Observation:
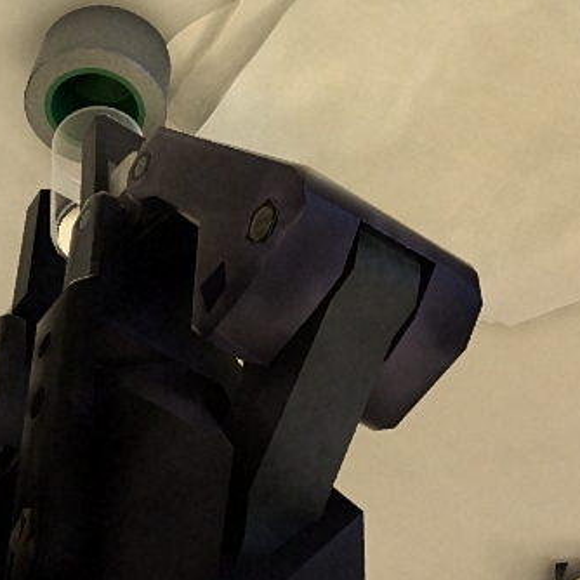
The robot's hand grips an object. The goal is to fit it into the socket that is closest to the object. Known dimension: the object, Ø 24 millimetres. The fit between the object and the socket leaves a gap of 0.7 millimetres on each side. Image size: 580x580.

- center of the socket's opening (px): (94, 110)
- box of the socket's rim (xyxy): [50, 73, 138, 145]
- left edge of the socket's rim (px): (50, 100)
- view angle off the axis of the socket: 38.0°
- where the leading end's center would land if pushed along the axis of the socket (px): (108, 97)
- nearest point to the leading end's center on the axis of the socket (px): (82, 160)

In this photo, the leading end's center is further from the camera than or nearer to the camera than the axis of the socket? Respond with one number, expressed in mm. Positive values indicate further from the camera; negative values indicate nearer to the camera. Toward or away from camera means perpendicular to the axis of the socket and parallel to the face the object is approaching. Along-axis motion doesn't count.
-5.5

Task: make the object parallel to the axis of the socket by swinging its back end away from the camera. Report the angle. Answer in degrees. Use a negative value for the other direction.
8.8

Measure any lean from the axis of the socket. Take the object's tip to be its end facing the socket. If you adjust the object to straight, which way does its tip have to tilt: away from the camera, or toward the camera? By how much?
Toward the camera, 8.8 degrees

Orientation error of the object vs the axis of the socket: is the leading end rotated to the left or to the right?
left

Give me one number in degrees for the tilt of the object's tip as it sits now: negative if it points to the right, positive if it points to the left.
+6.0°
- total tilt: 10.6°
